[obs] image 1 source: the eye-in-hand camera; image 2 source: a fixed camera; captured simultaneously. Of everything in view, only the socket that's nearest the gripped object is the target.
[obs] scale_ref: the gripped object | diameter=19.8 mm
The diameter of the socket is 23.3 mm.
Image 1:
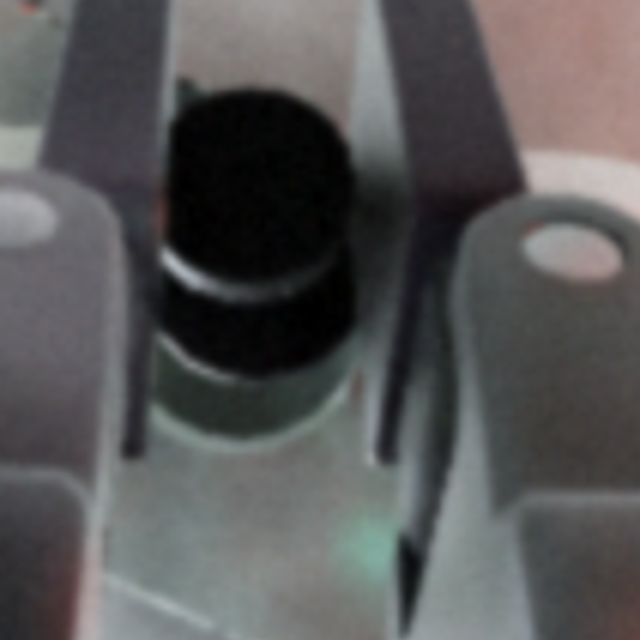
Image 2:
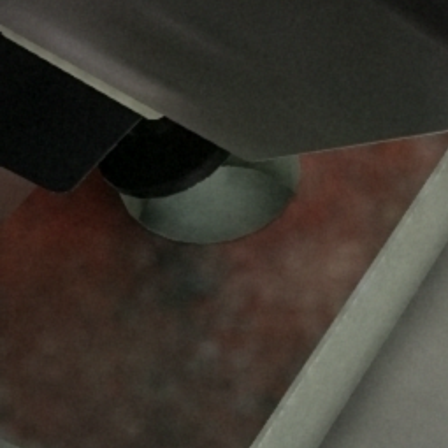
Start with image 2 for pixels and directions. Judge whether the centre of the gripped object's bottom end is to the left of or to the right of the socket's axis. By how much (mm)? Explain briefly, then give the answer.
Leading end at (175, 141), socket at (210, 172)
Gap along the axis ≈ 3.8 mm
Pushed straight in, it lands at (179, 160)
Its miss has a component of 27.9 px to the left
Scale that way ≈ 7.82 px/mm
Offset = 27.9 / 7.82 = 3.6 mm
Answer: Left, 3.6 mm
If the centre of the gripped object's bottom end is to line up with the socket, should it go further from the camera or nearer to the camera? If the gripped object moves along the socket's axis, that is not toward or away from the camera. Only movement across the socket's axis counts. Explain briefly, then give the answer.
Leading end at (175, 141), socket at (210, 172)
Gap along the axis ≈ 3.8 mm
Pushed straight in, it lands at (179, 160)
Its miss has a component of 17.4 px further from the camera
Scale that way ≈ 5.74 px/mm
Offset = 17.4 / 5.74 = 3.0 mm
Answer: Nearer
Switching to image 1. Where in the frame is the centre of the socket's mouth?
(236, 325)
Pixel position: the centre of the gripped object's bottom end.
(257, 278)
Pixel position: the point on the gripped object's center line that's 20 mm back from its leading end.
(249, 189)
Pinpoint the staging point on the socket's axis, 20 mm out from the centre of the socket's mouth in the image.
(225, 331)
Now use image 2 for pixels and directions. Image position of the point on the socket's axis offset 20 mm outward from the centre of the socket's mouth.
(190, 65)
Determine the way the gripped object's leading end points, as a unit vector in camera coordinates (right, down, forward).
[0.24, 0.58, 0.78]
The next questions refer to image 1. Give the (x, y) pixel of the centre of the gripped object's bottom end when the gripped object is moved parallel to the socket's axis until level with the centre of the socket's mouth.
(258, 278)
